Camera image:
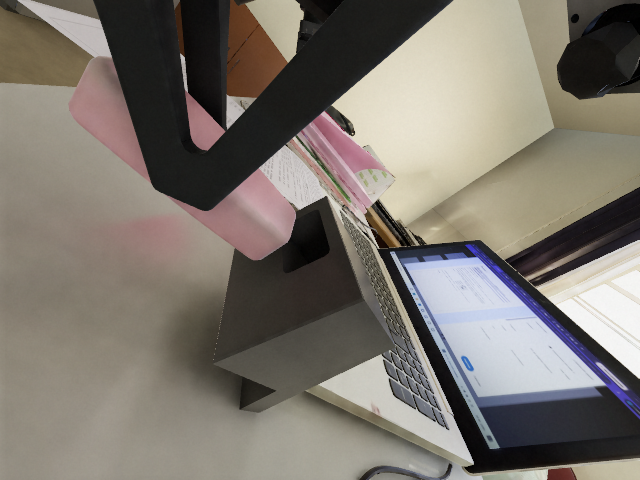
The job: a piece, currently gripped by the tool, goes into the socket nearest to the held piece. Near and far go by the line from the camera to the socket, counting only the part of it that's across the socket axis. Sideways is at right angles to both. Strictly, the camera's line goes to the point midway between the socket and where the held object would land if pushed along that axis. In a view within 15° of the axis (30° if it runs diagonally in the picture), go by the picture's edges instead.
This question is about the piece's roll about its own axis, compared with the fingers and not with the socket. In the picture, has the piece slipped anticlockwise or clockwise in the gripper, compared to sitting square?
clockwise
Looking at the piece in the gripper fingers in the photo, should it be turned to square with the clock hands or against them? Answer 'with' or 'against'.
against
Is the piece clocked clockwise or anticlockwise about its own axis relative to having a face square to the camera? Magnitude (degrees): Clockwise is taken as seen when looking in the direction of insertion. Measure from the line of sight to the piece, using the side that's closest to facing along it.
33° clockwise
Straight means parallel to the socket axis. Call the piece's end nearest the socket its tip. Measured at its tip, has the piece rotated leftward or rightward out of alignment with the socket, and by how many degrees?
Rightward, 7°
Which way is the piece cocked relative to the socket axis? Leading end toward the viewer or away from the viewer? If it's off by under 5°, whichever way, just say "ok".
toward
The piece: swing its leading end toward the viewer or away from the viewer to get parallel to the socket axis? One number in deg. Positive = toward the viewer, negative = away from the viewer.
-13
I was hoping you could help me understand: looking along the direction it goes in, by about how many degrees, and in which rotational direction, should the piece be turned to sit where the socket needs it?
7° counterclockwise
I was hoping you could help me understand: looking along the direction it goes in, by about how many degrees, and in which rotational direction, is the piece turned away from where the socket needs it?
7° clockwise
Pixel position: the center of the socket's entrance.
[302, 238]
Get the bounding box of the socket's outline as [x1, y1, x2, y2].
[281, 207, 331, 275]
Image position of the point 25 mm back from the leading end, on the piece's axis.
[225, 186]
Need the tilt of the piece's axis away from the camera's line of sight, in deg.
71
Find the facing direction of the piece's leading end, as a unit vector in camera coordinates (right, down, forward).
[0.62, 0.65, 0.44]
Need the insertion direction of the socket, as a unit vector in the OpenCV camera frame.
[0.44, 0.64, 0.63]
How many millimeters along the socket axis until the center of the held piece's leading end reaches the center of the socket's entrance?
7 mm
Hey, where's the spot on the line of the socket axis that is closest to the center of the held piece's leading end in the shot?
[293, 226]
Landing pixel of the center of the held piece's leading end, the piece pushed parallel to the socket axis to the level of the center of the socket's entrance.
[289, 249]
